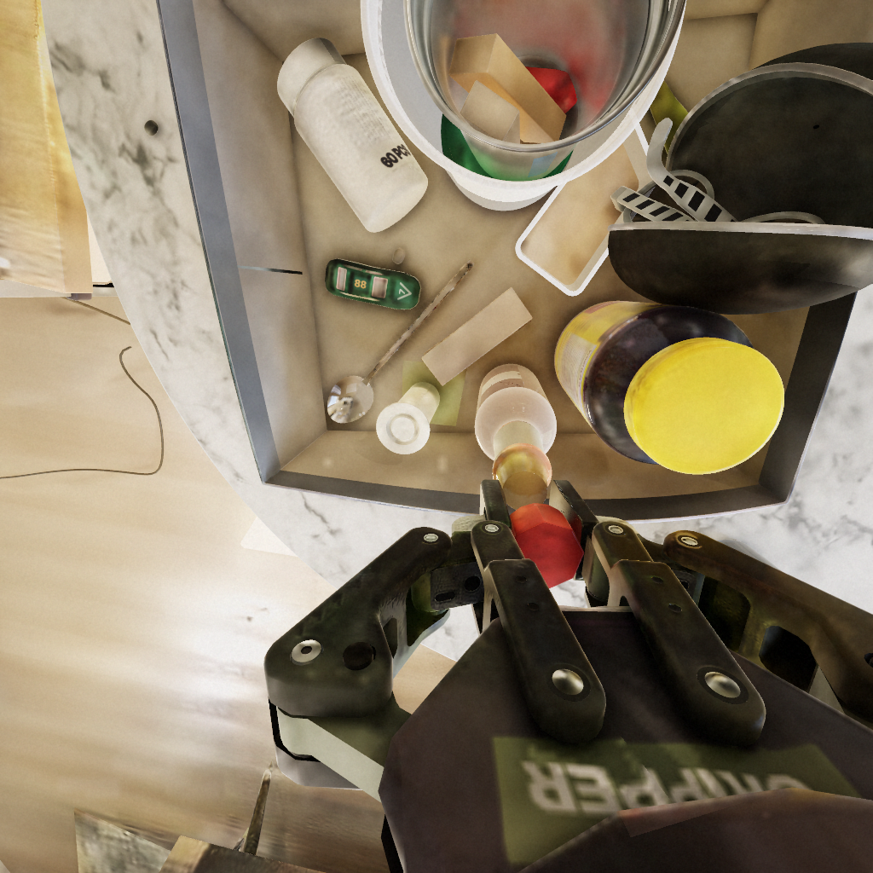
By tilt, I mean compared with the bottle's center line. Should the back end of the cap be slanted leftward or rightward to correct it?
It should be slanted leftward.
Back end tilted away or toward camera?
toward
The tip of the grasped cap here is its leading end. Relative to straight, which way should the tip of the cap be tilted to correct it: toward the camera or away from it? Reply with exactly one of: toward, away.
toward
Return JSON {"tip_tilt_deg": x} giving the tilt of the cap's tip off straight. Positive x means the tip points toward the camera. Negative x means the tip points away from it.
{"tip_tilt_deg": -3}
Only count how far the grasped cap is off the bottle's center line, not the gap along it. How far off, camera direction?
3.9 mm too far from the camera.
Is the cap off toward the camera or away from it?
away
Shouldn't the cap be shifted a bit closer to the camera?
Yes
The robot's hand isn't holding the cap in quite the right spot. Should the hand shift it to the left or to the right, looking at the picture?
It should shift it to the left.
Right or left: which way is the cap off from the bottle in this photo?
It's off to the right.
